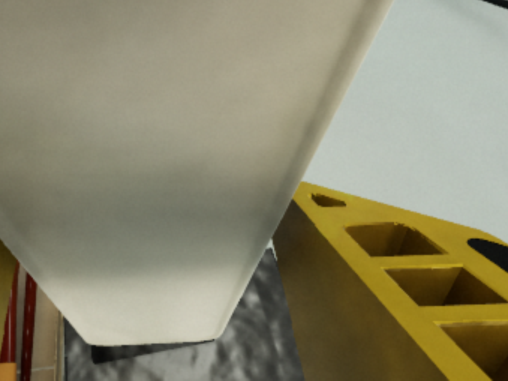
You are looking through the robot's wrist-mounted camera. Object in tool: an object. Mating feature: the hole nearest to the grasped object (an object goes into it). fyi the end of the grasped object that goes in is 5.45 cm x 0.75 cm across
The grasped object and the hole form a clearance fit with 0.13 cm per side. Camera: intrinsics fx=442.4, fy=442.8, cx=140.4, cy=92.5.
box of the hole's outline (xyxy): [90, 317, 216, 365]
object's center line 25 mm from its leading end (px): (151, 321)

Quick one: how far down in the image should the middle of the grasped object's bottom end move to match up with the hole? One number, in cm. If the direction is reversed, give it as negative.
-0.28
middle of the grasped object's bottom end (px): (152, 333)
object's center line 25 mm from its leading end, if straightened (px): (151, 316)
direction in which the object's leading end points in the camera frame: [0.05, 0.62, 0.79]

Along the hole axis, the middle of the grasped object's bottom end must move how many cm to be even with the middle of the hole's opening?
Hard to tell when looking along the axis: probably 1.10 to 3.50 cm. A look from the side would settle it.
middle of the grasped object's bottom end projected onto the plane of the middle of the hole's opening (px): (154, 347)
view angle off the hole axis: 12.5 deg

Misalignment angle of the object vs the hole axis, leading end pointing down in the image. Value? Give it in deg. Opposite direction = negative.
-3.5

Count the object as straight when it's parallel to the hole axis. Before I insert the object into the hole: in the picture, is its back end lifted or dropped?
Dropped
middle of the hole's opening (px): (153, 340)

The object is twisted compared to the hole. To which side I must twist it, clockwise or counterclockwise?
Counterclockwise

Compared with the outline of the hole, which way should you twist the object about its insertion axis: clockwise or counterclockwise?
Twist it counterclockwise.
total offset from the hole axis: 0.28 cm
